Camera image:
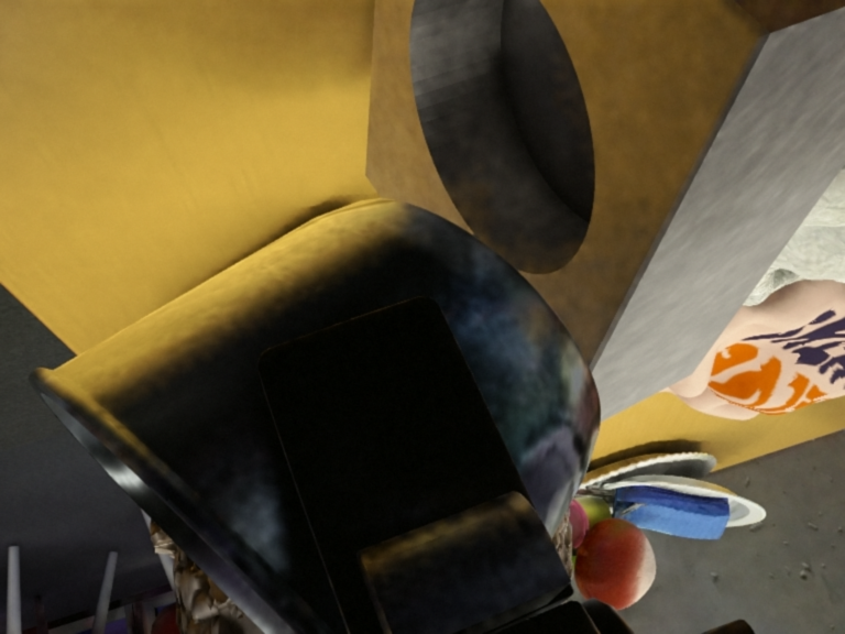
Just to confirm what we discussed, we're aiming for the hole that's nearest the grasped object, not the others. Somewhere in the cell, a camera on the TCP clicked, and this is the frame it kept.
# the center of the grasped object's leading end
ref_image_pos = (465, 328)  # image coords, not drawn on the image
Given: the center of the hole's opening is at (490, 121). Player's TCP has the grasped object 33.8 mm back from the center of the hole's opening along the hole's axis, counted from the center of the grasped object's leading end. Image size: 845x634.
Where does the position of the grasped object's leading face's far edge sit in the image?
(399, 343)
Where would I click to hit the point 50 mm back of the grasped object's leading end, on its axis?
(253, 548)
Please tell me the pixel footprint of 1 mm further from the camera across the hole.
2.4
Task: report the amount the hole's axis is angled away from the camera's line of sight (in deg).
61 degrees
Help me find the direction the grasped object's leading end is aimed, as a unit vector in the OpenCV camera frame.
[0.65, -0.65, 0.39]
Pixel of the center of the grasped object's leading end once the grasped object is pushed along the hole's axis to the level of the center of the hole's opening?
(619, 260)
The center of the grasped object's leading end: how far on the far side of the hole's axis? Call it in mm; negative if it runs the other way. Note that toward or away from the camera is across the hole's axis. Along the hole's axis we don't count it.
-27.3
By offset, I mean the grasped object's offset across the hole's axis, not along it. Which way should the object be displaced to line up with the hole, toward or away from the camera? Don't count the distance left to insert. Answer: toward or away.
away
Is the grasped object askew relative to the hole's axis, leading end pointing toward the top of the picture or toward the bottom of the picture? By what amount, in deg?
up, 19 degrees
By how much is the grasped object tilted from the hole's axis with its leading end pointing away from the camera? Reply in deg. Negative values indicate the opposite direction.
7
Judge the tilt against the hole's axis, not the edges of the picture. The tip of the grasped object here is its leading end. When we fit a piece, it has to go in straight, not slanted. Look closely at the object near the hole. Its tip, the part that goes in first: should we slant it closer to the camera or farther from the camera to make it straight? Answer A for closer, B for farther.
A
